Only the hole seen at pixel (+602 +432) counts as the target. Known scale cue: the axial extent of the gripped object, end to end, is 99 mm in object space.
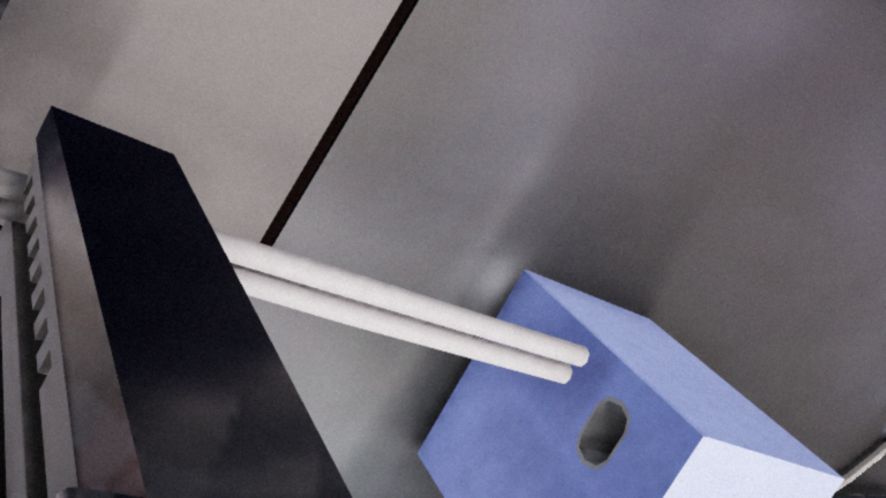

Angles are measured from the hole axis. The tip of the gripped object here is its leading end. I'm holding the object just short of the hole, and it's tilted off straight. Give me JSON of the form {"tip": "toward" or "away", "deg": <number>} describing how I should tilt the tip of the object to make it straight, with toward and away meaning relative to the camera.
{"tip": "toward", "deg": 2.5}
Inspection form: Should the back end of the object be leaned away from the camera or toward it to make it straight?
The back end should be leaned 2.5° away from the camera.
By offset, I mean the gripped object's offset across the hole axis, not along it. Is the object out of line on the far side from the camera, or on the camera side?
On the far side from the camera, 1.8 mm.
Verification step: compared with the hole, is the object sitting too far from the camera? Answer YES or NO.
YES
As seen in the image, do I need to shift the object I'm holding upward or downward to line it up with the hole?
downward
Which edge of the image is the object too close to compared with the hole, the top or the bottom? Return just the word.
top
